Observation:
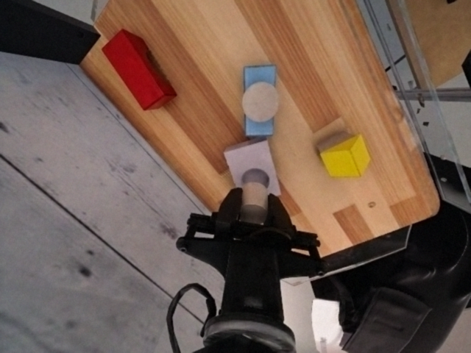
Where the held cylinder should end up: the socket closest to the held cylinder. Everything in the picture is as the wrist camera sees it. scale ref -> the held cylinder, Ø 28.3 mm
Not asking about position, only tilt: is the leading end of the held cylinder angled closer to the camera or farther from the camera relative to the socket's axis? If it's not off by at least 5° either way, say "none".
Closer
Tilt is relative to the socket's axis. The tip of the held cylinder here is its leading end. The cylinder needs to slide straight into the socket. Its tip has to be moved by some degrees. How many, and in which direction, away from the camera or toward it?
13 degrees, away from the camera.
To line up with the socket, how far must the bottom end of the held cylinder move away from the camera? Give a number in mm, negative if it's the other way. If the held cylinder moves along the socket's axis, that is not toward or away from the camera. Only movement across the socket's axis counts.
-1
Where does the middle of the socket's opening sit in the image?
(255, 181)
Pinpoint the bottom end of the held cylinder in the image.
(253, 192)
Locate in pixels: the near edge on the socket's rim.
(255, 168)
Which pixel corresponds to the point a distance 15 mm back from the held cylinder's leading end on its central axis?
(253, 203)
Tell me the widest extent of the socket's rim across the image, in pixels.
29
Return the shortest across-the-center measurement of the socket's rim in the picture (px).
26
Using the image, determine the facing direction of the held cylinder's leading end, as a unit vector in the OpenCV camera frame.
[0.13, -0.61, 0.78]
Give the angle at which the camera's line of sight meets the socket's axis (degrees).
26
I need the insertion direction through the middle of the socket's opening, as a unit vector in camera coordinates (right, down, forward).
[0.13, -0.41, 0.90]
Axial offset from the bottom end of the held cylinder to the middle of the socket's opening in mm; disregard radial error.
Can't tell exactly at this size: about 11 to 32 mm. A closer look would help.
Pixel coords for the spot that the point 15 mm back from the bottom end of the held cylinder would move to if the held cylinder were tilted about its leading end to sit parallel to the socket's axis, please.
(253, 200)
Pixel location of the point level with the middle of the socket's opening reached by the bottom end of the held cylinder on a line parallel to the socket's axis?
(254, 182)
